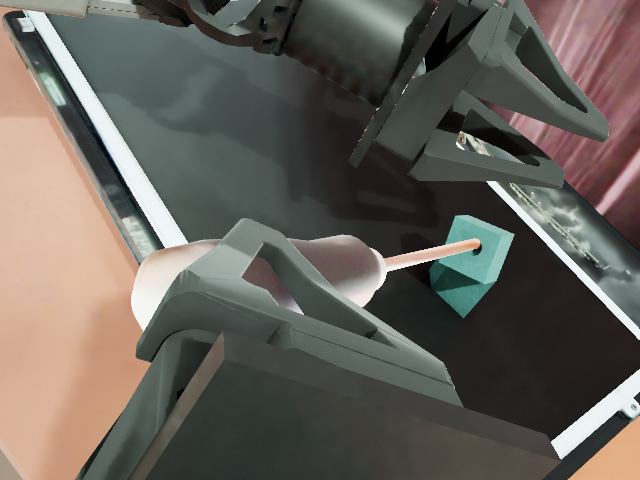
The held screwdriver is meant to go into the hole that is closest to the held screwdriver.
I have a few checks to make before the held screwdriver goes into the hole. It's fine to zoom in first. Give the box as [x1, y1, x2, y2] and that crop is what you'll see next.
[430, 190, 530, 290]
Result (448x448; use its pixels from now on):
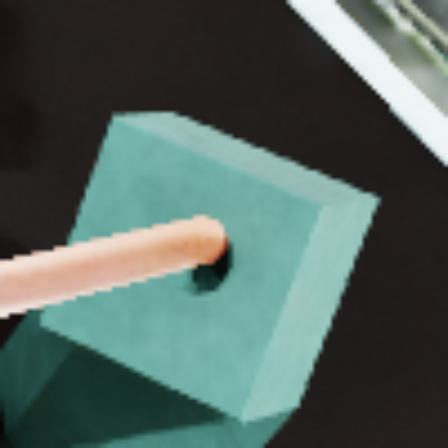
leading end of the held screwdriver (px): [203, 240]
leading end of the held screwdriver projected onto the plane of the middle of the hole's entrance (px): [220, 237]
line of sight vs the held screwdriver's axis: 24°
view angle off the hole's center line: 25°
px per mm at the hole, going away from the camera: 7.5
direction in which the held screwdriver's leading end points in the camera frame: [0.61, -0.06, 0.79]
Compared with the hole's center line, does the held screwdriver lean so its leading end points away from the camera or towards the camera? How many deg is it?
away, 1°
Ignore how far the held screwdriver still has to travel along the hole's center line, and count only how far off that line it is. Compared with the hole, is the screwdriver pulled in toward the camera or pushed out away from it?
Pulled in
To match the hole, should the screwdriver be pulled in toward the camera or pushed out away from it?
Pushed out
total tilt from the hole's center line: 1°
